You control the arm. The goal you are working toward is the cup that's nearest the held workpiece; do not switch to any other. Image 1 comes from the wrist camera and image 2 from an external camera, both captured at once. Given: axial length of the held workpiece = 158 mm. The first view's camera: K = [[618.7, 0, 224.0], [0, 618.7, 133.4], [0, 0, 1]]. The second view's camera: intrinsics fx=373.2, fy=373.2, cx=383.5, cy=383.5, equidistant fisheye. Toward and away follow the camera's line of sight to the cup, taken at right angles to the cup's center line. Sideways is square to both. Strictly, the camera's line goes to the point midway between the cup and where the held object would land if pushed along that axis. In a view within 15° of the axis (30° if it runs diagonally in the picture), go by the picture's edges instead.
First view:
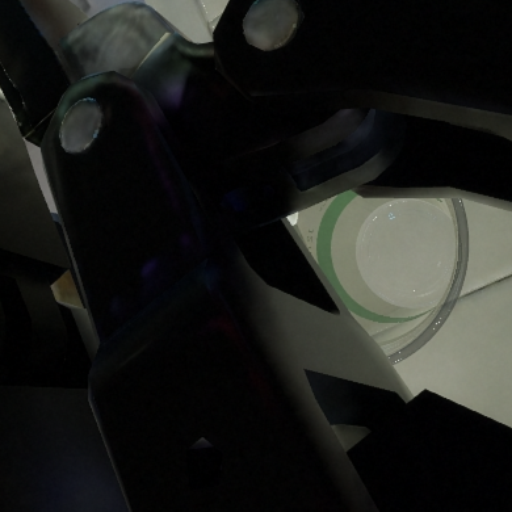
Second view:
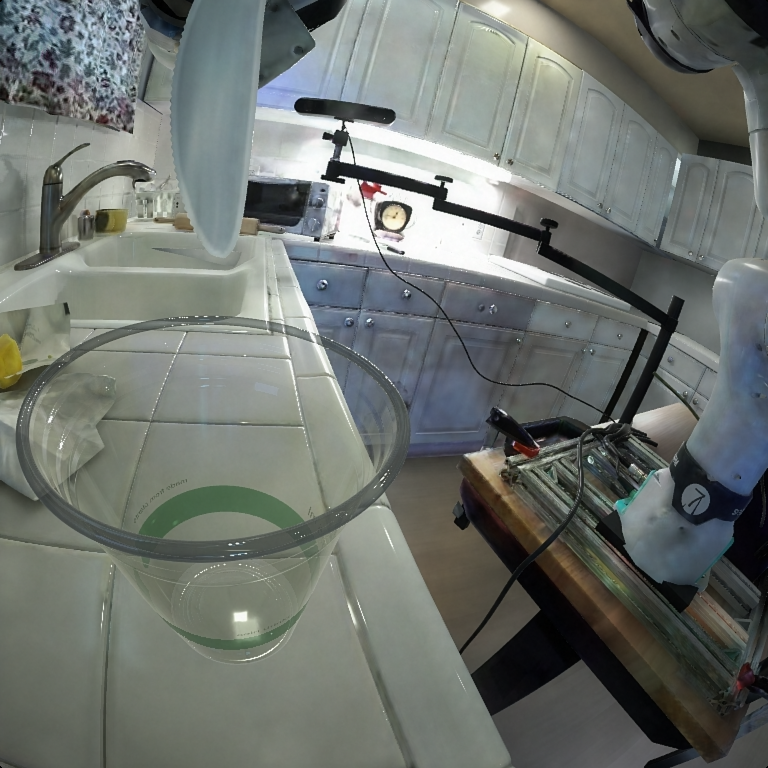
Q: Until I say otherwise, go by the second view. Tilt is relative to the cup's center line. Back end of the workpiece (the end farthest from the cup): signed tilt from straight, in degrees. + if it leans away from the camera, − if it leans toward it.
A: -3°
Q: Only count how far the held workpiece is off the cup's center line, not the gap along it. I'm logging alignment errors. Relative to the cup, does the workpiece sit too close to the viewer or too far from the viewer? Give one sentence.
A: It sits too close to the viewer.
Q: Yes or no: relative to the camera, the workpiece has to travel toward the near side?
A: No
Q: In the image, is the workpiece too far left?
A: No
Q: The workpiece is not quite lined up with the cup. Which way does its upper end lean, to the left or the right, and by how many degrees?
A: To the left, 7°
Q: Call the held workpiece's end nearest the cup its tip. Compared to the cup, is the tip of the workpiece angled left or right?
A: Right.
